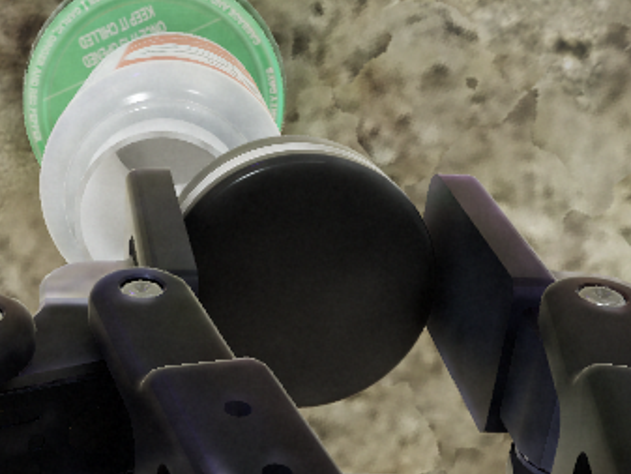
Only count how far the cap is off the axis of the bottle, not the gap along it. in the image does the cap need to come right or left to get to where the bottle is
left
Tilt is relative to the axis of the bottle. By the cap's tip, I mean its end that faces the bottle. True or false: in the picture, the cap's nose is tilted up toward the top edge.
True
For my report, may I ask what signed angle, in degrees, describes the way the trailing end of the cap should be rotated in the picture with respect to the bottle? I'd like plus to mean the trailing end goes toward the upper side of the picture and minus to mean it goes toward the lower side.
+3°
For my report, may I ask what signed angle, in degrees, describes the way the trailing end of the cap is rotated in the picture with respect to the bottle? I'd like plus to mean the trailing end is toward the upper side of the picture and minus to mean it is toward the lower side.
-3°
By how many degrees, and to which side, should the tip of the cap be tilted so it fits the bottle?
5° to the right
